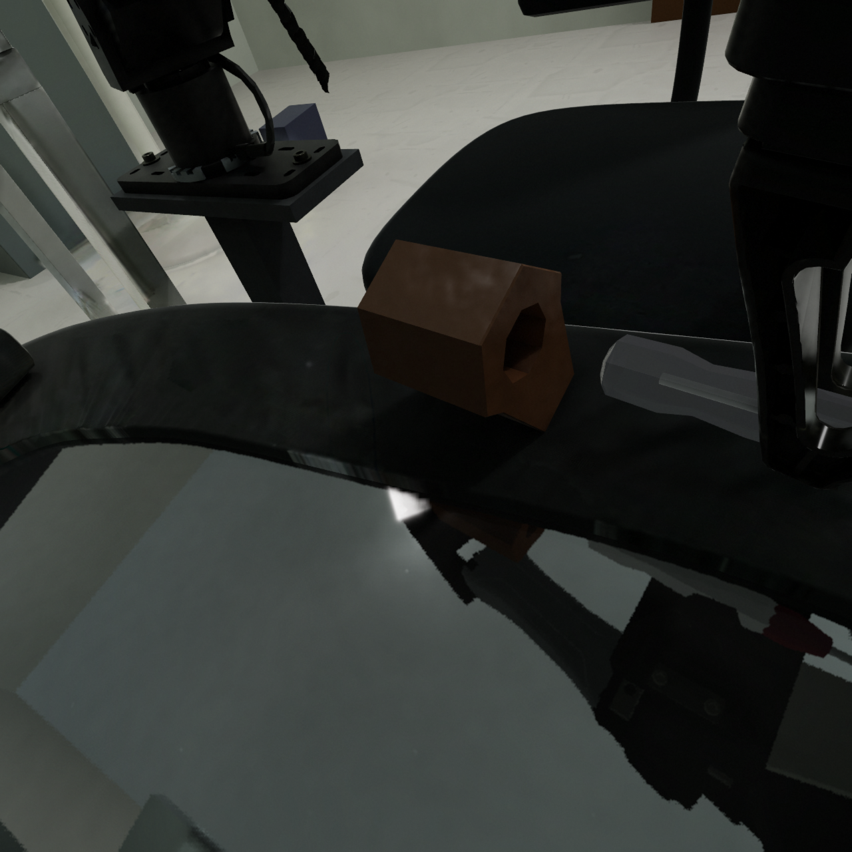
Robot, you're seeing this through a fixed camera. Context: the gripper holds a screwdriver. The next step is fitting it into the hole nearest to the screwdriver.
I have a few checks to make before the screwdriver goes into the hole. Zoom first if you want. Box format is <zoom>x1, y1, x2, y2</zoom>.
<zoom>400, 100, 780, 480</zoom>
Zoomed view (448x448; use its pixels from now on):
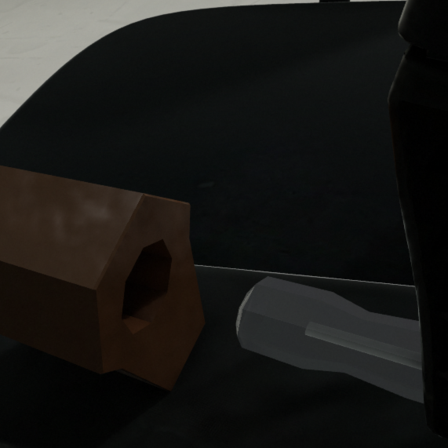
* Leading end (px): [246, 309]
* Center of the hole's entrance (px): [147, 287]
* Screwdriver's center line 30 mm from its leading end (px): [388, 351]
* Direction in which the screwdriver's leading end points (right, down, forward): [-0.75, -0.35, 0.56]
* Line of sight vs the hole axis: 64°
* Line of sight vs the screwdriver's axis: 72°
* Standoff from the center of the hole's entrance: 23 mm
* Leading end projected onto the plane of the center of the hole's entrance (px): [158, 285]
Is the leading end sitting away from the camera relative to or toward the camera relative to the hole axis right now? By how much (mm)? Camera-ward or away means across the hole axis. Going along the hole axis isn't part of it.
Away, 6 mm
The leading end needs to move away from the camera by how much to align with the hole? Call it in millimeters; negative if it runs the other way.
-6
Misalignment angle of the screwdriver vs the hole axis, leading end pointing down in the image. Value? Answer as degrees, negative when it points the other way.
-1
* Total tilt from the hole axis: 1°
